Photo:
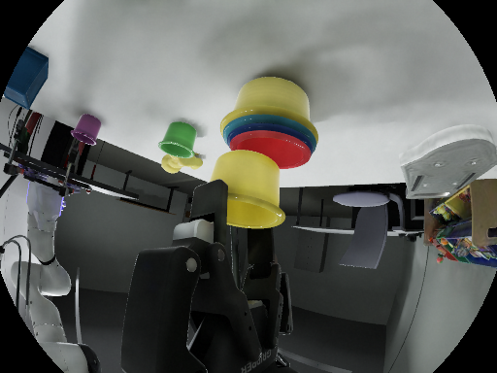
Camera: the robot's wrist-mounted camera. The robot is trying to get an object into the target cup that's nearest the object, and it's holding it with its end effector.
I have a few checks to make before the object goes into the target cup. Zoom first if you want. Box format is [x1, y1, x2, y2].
[120, 110, 320, 310]
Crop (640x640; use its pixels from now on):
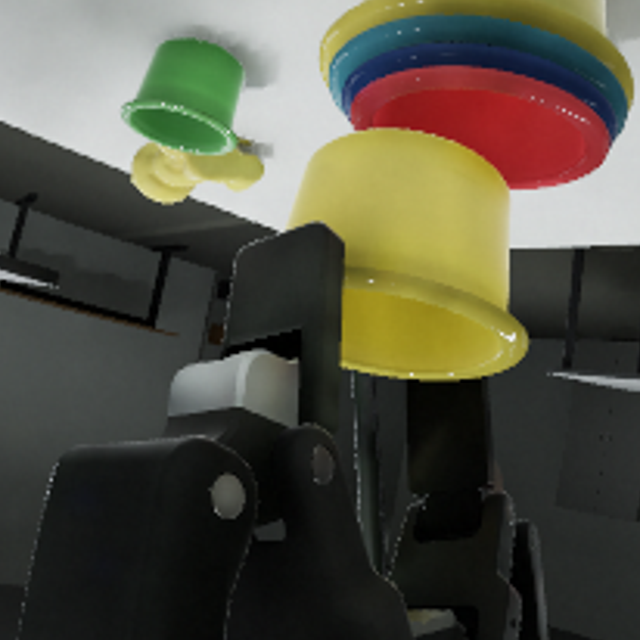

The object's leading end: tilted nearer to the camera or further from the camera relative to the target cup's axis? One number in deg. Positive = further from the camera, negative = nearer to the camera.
+14

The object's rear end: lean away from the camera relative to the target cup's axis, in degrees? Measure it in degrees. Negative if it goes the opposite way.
-14

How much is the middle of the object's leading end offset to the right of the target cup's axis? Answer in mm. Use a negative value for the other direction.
-16

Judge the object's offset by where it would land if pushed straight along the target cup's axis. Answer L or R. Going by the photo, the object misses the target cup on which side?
L

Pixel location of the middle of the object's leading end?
[408, 188]

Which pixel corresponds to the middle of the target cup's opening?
[478, 145]

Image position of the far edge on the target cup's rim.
[467, 182]

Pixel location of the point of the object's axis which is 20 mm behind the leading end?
[395, 258]

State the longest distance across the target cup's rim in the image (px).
218

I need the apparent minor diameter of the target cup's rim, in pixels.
91

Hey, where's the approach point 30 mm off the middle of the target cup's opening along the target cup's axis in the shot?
[462, 255]

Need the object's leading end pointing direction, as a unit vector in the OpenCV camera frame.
[0.15, -0.87, 0.46]

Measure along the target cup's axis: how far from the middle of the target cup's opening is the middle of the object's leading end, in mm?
15 mm

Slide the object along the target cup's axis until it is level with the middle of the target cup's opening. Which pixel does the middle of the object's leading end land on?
[417, 134]

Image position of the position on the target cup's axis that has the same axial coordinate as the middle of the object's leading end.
[470, 199]
